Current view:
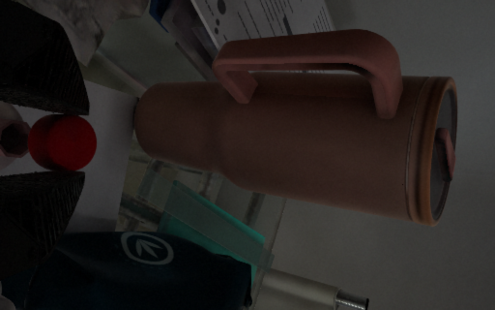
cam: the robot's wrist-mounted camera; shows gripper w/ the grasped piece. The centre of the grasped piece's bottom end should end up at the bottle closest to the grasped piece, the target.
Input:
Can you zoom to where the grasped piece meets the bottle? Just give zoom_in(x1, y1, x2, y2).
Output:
zoom_in(0, 90, 140, 230)
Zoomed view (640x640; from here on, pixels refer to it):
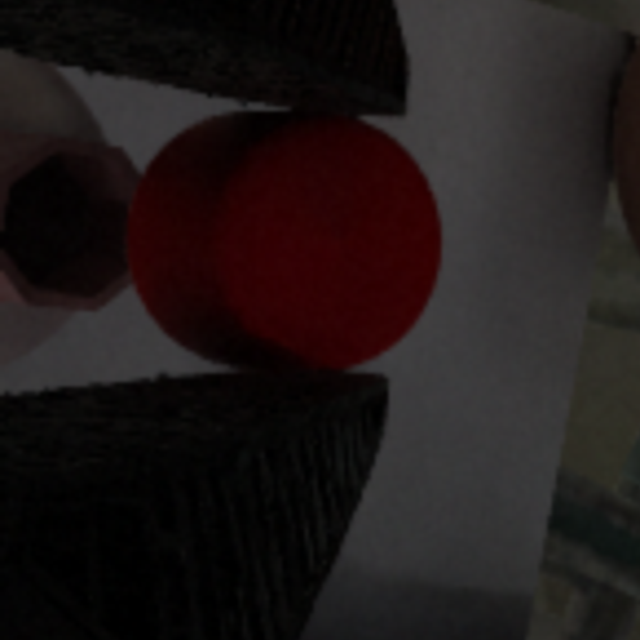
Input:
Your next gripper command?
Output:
Swing the grasped piece's tail end 3.8° down in the image, pivoting on its leading end. Shift the grasped piece 1.1 mm down in the image and 2.6 mm away from the camera. Then slide it straight on.
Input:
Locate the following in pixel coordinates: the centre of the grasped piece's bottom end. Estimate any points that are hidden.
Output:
(242, 239)
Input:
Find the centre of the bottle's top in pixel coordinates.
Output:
(76, 224)
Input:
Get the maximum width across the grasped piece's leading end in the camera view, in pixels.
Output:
254 px
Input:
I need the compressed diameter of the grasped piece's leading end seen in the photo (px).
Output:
234 px
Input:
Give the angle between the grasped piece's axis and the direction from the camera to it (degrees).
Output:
31.4°
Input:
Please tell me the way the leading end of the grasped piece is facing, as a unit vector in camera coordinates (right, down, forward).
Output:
[-0.82, -0.04, 0.57]
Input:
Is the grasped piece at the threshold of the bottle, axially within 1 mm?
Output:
No
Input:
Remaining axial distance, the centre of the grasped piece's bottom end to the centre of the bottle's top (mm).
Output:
33.6 mm
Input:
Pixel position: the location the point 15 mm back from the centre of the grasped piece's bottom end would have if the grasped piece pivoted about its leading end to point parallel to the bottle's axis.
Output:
(340, 254)
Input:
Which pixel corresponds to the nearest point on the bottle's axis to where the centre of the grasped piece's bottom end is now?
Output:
(265, 254)
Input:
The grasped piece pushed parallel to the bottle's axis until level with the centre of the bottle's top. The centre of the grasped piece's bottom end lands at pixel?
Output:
(53, 210)
